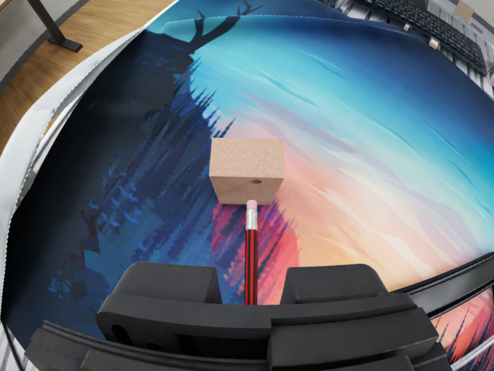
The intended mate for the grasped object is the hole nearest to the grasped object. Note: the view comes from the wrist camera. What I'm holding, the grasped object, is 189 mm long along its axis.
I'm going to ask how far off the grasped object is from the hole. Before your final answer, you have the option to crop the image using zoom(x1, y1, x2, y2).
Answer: zoom(210, 150, 310, 250)
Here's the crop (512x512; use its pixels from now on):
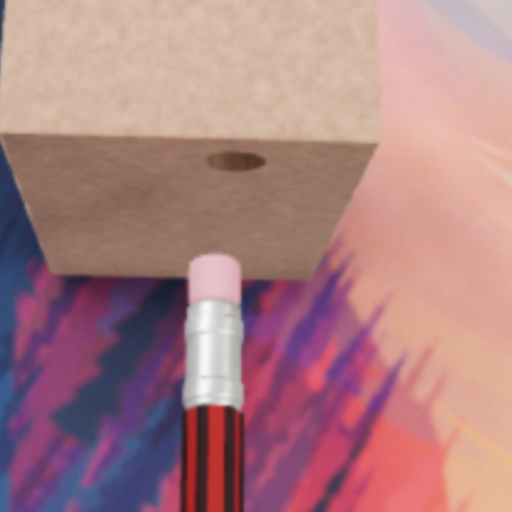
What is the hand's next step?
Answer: Tilt the grasped object's rear end 9° away from the camera, pivoting on its leading end. Shift the grasped object 2.6 mm right and 1.8 mm away from the camera. Then push it straight in.
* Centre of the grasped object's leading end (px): (214, 261)
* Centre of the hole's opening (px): (234, 161)
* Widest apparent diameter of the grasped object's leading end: 51 px
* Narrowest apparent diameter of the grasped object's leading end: 20 px
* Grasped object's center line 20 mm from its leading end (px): (213, 398)
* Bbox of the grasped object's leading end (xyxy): [189, 251, 240, 271]
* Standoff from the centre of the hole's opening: 15.4 mm
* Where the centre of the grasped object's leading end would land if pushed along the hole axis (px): (216, 157)
